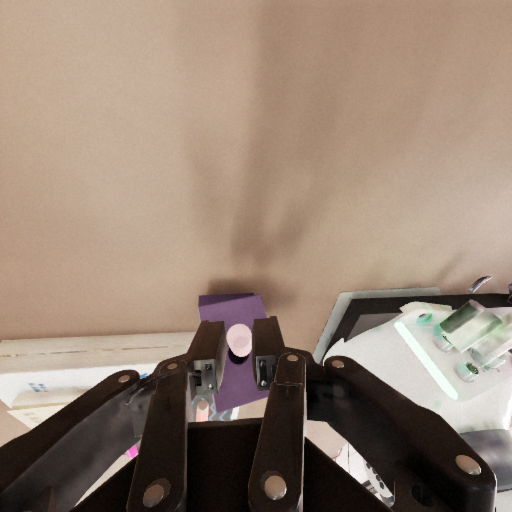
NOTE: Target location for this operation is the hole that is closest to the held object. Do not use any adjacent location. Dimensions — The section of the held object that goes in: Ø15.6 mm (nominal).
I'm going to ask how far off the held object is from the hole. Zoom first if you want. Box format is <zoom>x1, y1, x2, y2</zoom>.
<zoom>180, 290, 280, 390</zoom>
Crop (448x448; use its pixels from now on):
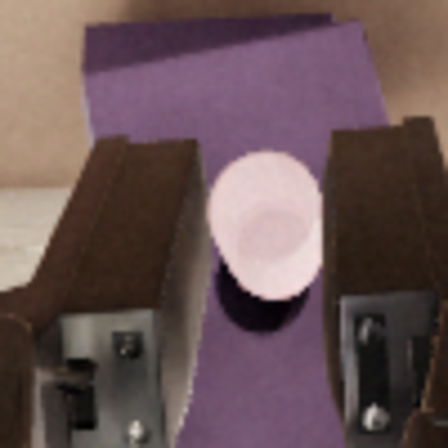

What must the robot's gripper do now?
Tilt the held object's rear end 12° to the right, pivoting on its leading end. Move the held object 1.0 mm to the right and 3.1 mm toward the bottom of the picture. Then push it straight in.
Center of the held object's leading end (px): (275, 248)
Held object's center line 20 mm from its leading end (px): (269, 224)
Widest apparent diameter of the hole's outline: 100 px
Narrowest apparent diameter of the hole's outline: 92 px
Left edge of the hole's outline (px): (216, 282)
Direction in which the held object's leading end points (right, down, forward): [0.00, 0.48, 0.88]

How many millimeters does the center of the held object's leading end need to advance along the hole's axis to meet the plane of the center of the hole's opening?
Can't tell exactly when looking along the axis: roughly 13 to 35 mm. A look from the side would help.
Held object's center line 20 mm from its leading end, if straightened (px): (297, 228)
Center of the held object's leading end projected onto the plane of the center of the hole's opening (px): (257, 264)
